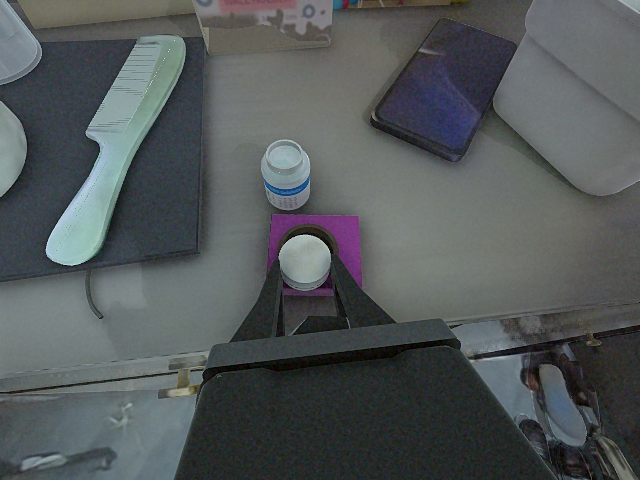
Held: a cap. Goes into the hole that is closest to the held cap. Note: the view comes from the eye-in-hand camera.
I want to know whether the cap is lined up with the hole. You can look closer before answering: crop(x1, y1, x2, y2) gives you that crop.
crop(240, 210, 380, 350)
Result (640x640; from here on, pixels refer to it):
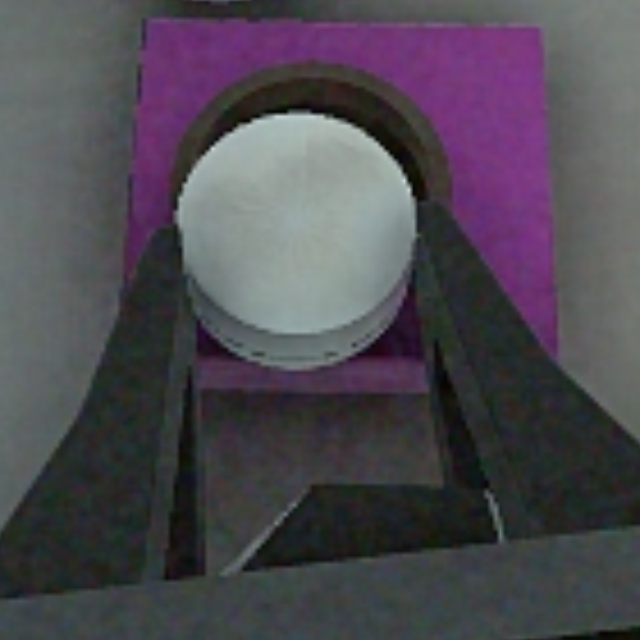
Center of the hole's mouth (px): (311, 185)
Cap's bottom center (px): (296, 255)
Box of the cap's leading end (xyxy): [180, 150, 411, 368]
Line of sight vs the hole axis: 23°
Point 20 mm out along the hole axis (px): (311, 116)
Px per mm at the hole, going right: 8.0
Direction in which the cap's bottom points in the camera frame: [-0.06, 0.42, 0.91]
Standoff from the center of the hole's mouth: 5 mm
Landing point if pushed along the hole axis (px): (296, 270)
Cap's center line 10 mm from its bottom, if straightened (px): (295, 225)
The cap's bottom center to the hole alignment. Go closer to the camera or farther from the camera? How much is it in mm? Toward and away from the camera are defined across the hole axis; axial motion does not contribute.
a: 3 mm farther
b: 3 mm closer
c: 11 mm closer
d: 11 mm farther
d
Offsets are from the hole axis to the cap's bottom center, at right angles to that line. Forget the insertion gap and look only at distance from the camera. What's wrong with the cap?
Too close to the camera.
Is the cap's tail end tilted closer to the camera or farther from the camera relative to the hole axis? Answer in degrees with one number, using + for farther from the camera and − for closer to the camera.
0
